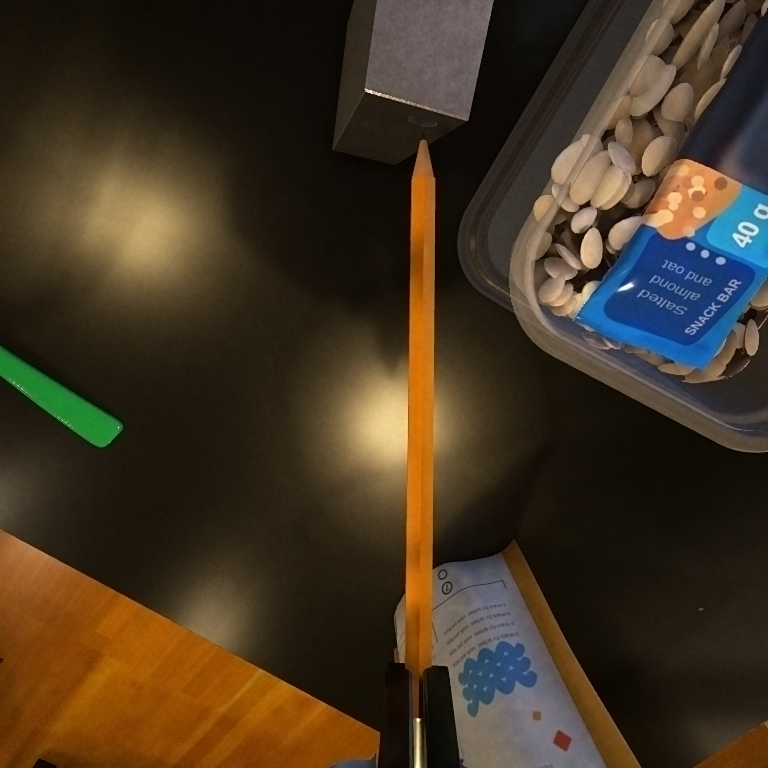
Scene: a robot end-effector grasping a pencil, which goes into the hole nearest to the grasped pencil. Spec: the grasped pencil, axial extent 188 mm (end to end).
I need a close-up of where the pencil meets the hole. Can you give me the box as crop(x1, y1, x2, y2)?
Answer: crop(360, 90, 500, 230)
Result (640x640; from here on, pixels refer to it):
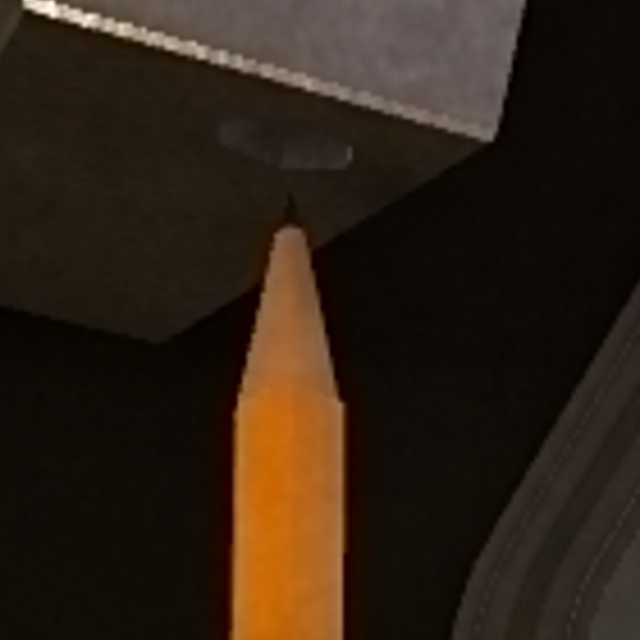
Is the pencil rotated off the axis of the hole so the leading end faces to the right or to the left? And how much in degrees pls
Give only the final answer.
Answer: left, 9°
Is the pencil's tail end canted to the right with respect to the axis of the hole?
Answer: yes
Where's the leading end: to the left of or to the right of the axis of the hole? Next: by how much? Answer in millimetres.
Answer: right, 1 mm
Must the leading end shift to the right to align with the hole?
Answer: no
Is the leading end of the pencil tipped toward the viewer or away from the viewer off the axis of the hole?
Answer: away
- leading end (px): (290, 195)
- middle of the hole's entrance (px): (283, 145)
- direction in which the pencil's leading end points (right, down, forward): [0.02, -0.99, 0.10]
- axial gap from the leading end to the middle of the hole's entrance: 3 mm
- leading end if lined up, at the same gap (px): (275, 191)
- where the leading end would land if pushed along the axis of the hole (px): (299, 148)
